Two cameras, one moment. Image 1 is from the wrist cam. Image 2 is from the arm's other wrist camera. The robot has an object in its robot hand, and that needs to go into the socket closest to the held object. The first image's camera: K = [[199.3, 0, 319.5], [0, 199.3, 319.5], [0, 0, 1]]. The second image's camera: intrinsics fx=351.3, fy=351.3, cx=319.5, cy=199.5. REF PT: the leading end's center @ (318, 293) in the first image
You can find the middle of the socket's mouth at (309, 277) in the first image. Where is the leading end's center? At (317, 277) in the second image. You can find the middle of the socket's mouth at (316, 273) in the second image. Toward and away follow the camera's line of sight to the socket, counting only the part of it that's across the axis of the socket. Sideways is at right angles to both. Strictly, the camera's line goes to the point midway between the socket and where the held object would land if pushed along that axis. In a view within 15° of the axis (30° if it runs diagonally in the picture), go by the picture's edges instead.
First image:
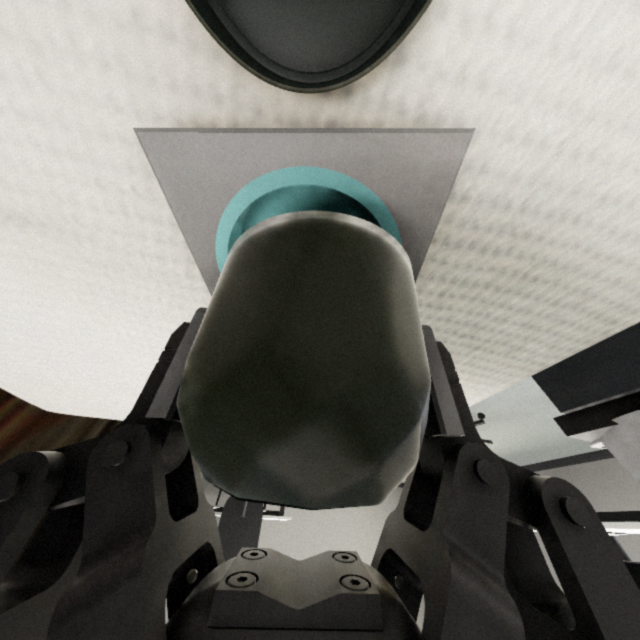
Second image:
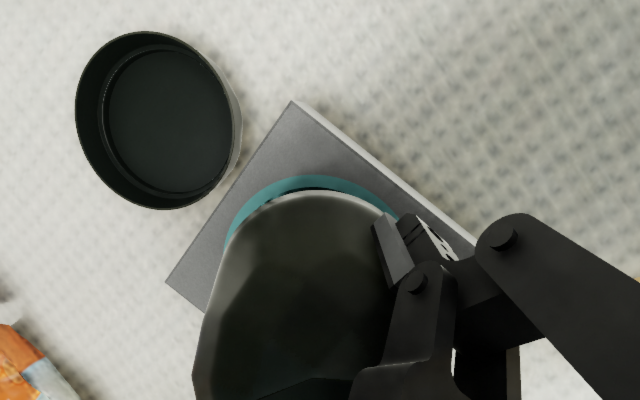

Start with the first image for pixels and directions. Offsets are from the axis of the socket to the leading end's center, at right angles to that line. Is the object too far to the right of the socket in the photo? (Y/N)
Y
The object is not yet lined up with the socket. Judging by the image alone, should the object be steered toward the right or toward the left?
Toward the left
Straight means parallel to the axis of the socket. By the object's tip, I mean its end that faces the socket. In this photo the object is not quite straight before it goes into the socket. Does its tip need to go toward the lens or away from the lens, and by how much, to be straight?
Away from the lens, 16°
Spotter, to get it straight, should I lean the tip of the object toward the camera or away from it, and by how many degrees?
Away from the camera, 16°
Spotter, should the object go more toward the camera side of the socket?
No
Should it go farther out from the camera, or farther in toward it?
Farther out from the camera, 1.2 mm.
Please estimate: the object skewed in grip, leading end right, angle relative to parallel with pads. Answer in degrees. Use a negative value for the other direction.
1
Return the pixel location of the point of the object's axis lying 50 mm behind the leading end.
(307, 419)
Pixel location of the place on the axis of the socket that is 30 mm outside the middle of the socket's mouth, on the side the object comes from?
(302, 319)
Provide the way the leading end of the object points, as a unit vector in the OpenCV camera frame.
[0.07, -0.86, 0.50]
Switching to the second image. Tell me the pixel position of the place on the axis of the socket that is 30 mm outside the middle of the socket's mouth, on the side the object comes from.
(301, 307)
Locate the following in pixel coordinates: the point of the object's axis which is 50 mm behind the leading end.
(323, 388)
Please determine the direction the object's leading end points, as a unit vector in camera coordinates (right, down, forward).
[-0.04, -0.41, 0.91]
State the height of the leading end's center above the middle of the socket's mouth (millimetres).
13.9 mm
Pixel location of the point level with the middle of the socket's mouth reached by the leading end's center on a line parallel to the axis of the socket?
(322, 263)
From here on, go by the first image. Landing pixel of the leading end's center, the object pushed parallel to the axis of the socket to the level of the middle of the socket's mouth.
(319, 277)
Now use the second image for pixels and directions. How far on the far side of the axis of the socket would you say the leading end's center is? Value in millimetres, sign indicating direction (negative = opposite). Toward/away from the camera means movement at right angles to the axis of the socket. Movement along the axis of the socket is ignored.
-5.3
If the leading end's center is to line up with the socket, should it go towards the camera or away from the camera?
away
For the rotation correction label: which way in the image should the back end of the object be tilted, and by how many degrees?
Left, 15°
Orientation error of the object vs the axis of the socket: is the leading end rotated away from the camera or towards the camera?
towards
